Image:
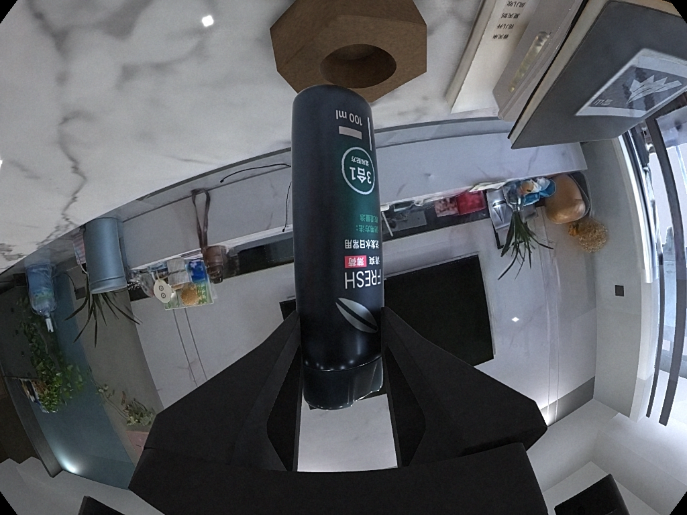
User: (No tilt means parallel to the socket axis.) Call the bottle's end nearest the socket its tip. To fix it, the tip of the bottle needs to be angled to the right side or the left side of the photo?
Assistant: It needs to be angled to the left side.
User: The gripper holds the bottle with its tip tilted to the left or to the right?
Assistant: The tip is tilted to the right.
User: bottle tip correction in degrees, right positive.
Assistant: -10
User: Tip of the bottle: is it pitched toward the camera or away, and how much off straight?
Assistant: Away, 2°
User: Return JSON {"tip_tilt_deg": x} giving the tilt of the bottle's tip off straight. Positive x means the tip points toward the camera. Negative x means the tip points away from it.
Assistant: {"tip_tilt_deg": -2}
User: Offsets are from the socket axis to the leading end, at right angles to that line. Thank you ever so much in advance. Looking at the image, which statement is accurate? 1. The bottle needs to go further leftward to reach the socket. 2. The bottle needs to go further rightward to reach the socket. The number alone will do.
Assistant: 2
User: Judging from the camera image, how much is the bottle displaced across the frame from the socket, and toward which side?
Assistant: 17 mm toward the left
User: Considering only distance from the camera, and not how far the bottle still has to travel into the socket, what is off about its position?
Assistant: It is too close to the camera
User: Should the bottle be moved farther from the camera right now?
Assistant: Yes
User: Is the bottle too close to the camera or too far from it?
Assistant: Too close
